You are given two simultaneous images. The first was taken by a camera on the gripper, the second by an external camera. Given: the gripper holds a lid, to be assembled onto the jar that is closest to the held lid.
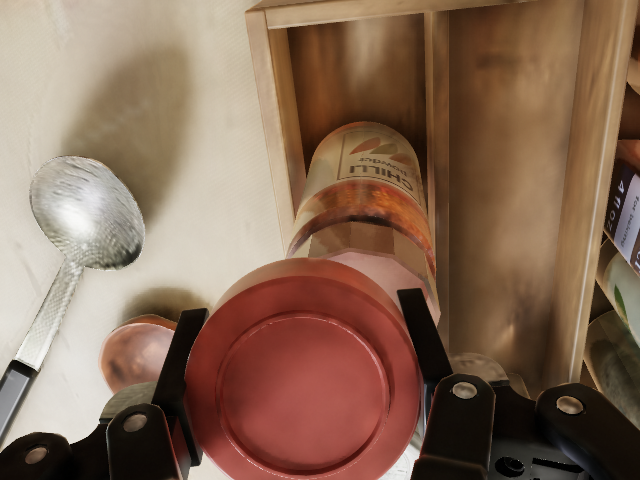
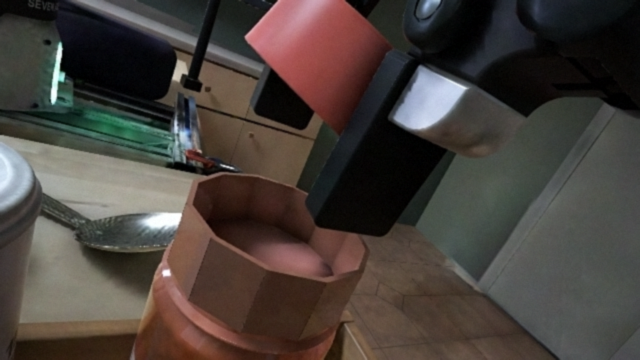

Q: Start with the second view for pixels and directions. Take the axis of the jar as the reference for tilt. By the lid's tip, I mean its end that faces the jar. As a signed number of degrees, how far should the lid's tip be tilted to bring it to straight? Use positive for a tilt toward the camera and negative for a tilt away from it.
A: -6°
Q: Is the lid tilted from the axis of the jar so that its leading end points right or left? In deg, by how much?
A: left, 21°
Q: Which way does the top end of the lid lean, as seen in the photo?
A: Right
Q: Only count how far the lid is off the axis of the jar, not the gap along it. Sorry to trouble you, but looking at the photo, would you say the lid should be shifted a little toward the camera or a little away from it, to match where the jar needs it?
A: toward
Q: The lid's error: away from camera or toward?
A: Away from the camera.
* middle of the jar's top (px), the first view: (357, 317)
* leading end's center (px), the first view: (306, 363)
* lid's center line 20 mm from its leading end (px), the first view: (302, 395)
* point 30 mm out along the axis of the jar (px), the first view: (354, 388)
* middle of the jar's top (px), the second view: (284, 216)
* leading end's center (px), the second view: (322, 115)
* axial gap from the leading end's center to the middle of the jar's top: 26.6 mm
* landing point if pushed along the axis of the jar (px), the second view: (287, 197)
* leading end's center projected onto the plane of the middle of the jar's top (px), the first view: (315, 303)
